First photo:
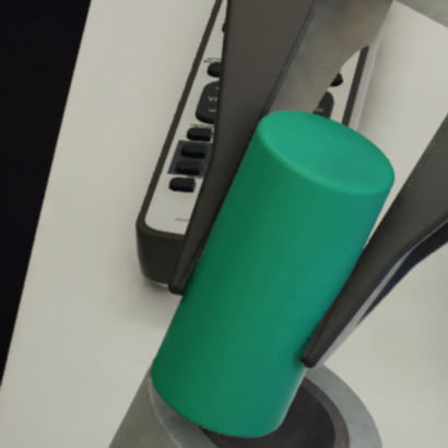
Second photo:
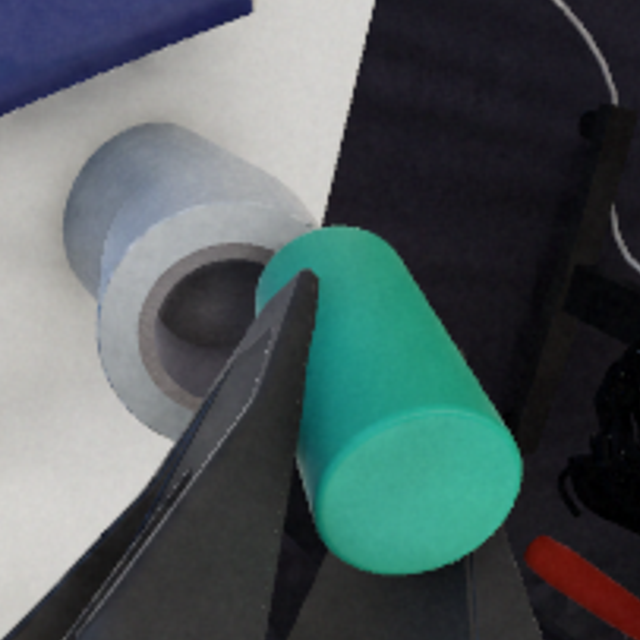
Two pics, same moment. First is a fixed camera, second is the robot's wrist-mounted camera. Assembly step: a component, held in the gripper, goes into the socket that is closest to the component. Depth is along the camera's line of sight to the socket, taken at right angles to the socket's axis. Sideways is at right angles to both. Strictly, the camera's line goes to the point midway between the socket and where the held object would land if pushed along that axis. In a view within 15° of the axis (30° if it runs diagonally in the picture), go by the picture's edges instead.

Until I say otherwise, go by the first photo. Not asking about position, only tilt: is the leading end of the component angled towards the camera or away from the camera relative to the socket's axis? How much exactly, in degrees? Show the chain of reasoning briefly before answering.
Leading end at [216, 396]
50 mm back along its center line: [306, 195]
If it were straight, that would be at [311, 214]
The difference has a component of 16.0 px away from the camera
At about 2.75 px/mm, that's 16.0 / 2.75 = 5.8 mm
Its tail end leans asin(5.8 / 50) = 7° that way, so its leading end points towards the camera
Answer: 7° towards
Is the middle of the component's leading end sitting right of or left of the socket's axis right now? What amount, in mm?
11.4 mm left
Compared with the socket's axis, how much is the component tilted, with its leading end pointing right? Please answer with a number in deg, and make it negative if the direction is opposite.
3
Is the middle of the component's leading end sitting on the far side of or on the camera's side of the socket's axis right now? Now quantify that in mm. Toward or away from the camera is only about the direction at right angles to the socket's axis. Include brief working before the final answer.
The first photo: leading end at [216, 396], socket at [268, 415]
The second photo: leading end at [331, 295], socket at [232, 333]
Let g be the gap along the axis, d the offset away from the first photo's camera, and s the offset to the right in the first photo
s ≈ -11.4 mm
In the first photo it looks -1.6 mm out along the axis: 0.8 g + 0.6 d + 0.01 s = -1.6
In the second photo it looks 19.8 mm across the axis (right is positive): -0.64 d - 0.77 s = 19.8
Solving: g = 11.1 mm, d = -17.2 mm
Answer: 17.2 mm to the camera's side
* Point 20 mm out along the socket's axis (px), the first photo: [305, 347]
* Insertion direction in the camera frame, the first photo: [-0.41, 0.75, 0.52]
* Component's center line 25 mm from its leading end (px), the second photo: [362, 362]
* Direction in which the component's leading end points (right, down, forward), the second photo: [-0.22, -0.32, 0.92]
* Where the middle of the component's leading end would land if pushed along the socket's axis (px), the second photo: [320, 278]
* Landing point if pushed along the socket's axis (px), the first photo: [196, 433]
